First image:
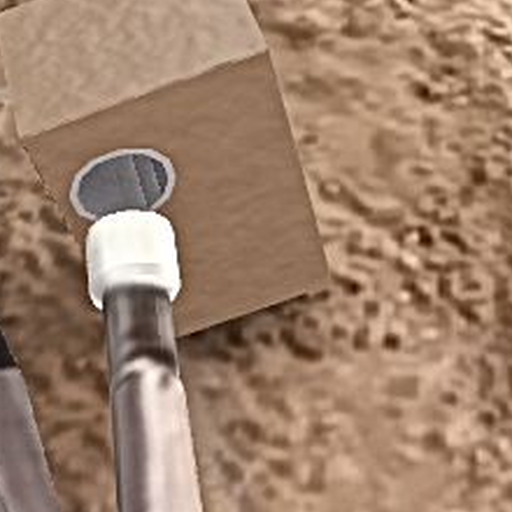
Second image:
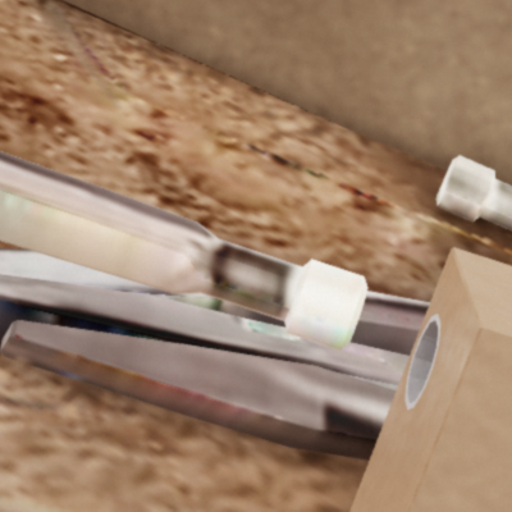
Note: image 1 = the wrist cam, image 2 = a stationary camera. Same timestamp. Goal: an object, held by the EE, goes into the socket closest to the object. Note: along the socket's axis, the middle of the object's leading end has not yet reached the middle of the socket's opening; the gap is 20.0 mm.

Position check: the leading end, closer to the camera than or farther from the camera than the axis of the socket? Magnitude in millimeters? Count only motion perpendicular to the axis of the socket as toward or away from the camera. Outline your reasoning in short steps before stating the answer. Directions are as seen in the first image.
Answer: The first image: leading end at [128, 232], socket at [122, 186]
The second image: leading end at [358, 315], socket at [422, 361]
Let g be the gap along the axis, d the offset away from the first image's camera, and s the offset to the right in the first image
s ≈ -1.6 mm
In the first image it looks 10.4 mm out along the axis: 0.74 g + 0.68 d = 10.4
In the second image it looks -6.4 mm across the axis (down is positive): 0.91 d + 0.42 s = -6.4
Solving: g = 19.8 mm, d = -6.3 mm
=> Closer, 6.3 mm
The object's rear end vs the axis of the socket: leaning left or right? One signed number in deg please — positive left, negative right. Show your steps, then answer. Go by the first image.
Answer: Leading end at [128, 232]
50 mm back along its center line: [148, 421]
If it were straight, that would be at [178, 411]
The difference has a component of 31.6 px left
At about 4.84 px/mm, that's 31.6 / 4.84 = 6.5 mm
Its rear end leans asin(6.5 / 50) = 7° that way, so its leading end points right
=> 7
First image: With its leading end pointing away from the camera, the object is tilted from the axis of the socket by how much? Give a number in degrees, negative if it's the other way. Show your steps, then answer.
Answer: If it were straight, the object would be seen about 49° from end-on
It's seen about 52° from end-on
Its rear end leans 52 - 49 = 3° farther from the camera, so its leading end points closer to the camera
=> -3
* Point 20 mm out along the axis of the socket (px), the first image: [140, 247]
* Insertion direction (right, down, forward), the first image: [-0.19, -0.83, 0.52]
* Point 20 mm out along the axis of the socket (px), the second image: [350, 339]
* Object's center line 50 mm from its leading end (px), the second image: [173, 254]
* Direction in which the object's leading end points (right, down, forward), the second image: [0.95, 0.32, 0.07]
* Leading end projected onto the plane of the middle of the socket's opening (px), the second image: [430, 338]
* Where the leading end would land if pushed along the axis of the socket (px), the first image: [111, 171]
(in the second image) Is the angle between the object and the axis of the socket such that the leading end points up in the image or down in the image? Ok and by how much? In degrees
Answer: Down, 1°
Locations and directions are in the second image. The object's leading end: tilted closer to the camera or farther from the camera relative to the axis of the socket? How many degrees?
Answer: Closer, 8°
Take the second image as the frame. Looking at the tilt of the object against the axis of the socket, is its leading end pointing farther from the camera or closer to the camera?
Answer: Closer
